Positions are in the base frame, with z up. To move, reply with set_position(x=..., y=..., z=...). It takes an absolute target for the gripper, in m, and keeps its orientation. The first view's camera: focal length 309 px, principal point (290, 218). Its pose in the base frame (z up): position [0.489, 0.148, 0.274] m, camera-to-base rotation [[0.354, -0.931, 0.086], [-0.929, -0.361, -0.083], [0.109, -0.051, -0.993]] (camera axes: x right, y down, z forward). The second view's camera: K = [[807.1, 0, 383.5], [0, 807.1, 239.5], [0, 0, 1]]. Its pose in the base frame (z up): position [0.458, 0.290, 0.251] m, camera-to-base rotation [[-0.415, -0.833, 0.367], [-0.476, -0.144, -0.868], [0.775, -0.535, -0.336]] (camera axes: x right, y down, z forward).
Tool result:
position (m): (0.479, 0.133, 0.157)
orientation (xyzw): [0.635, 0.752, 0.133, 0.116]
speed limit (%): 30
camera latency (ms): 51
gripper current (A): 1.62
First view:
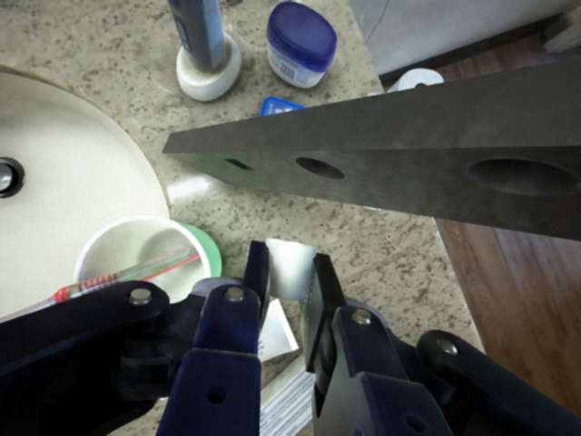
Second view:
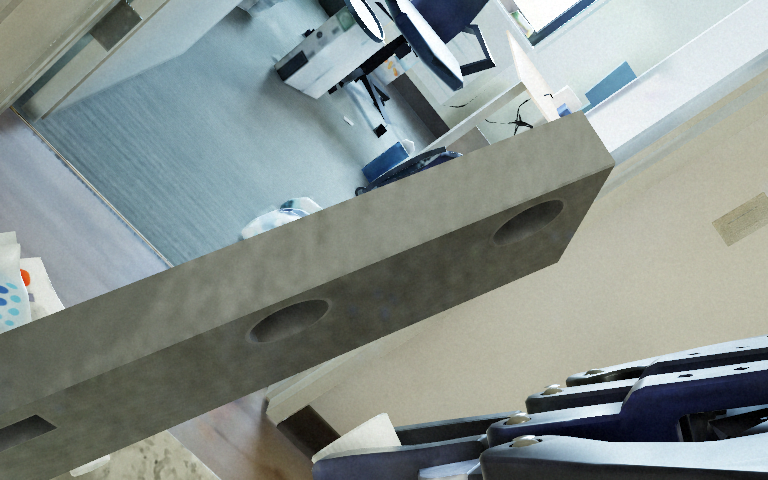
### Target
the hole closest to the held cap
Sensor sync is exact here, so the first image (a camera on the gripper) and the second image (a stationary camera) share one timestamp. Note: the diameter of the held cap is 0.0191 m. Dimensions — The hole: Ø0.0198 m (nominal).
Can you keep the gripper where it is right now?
set_position(x=0.479, y=0.133, z=0.157)
